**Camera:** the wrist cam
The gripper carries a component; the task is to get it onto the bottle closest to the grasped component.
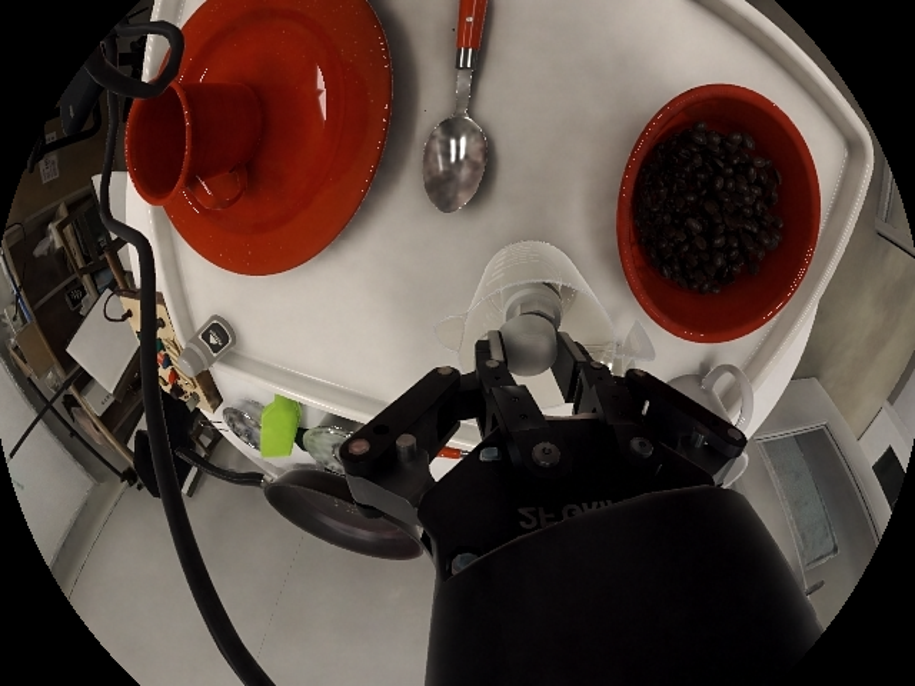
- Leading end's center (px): [525, 339]
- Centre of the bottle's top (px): [534, 330]
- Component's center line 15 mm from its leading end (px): [529, 358]
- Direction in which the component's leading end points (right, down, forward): [0.03, -0.65, 0.76]
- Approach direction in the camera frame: [0.15, -0.58, 0.80]
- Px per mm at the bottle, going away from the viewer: 1.5
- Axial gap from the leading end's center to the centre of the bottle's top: 6.2 mm
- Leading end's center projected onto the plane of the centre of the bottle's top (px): [525, 332]
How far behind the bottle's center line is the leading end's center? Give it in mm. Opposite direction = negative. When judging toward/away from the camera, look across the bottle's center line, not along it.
0.8
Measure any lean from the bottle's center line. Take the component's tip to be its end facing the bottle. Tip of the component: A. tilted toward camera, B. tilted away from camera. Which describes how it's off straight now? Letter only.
A
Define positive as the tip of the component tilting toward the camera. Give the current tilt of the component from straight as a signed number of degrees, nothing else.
6
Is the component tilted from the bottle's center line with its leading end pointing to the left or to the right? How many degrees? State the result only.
Left, 6°
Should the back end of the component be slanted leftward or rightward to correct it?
It should be slanted leftward.
